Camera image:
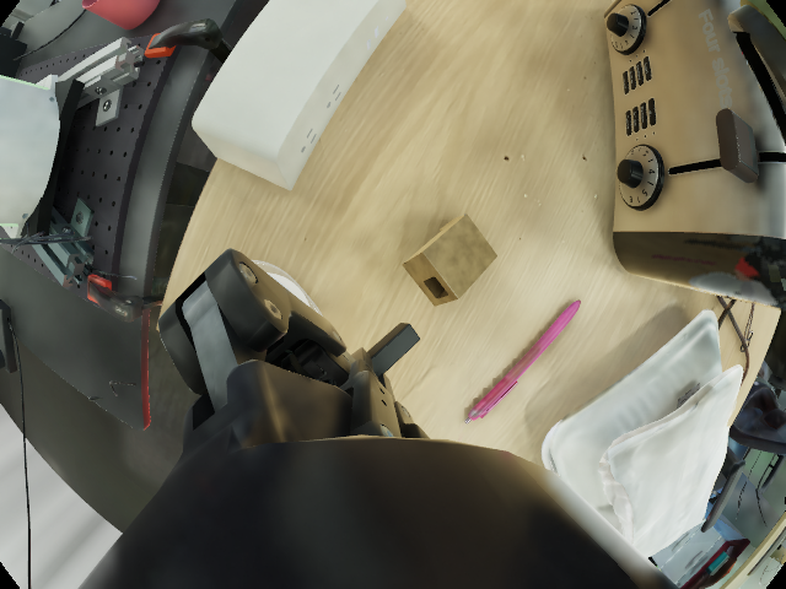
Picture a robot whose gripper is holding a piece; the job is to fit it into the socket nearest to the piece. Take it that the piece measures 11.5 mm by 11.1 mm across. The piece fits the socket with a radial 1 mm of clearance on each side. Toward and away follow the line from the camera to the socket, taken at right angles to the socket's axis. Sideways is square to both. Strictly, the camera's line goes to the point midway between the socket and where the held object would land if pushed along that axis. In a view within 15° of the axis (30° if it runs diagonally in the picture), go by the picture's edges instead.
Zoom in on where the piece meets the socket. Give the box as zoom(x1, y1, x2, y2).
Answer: zoom(370, 250, 500, 380)
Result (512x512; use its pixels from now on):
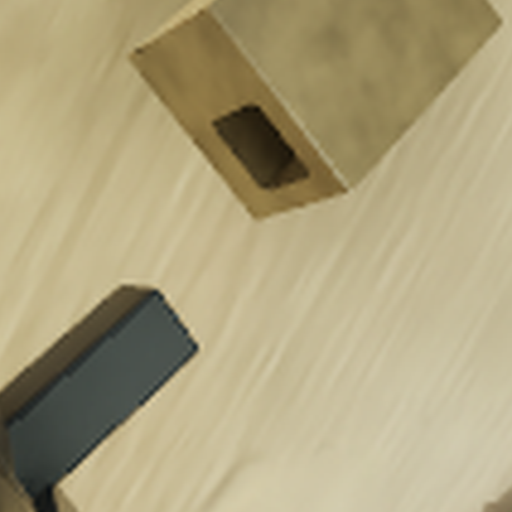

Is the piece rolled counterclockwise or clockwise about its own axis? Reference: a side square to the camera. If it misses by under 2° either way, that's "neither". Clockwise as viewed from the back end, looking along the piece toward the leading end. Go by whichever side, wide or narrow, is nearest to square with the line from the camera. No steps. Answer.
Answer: clockwise

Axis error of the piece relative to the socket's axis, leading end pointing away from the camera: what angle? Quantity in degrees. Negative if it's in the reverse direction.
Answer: -5

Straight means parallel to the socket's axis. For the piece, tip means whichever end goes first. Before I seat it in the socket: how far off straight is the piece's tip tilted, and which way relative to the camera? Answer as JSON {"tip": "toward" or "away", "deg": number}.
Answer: {"tip": "toward", "deg": 5}

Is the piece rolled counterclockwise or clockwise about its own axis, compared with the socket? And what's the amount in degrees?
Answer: 8° clockwise

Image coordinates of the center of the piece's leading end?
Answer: (162, 315)

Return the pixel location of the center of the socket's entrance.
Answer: (259, 148)

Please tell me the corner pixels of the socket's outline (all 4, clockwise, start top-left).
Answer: (208, 122), (255, 101), (312, 176), (263, 193)

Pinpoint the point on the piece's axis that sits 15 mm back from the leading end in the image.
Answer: (82, 388)

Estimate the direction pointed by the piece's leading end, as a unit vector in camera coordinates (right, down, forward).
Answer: [0.71, -0.60, 0.35]

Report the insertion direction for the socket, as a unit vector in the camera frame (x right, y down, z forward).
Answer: [0.66, -0.60, 0.44]

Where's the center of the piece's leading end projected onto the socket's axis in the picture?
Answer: (126, 279)

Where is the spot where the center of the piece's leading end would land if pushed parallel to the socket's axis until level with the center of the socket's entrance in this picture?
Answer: (293, 181)

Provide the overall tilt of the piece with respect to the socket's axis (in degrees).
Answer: 6
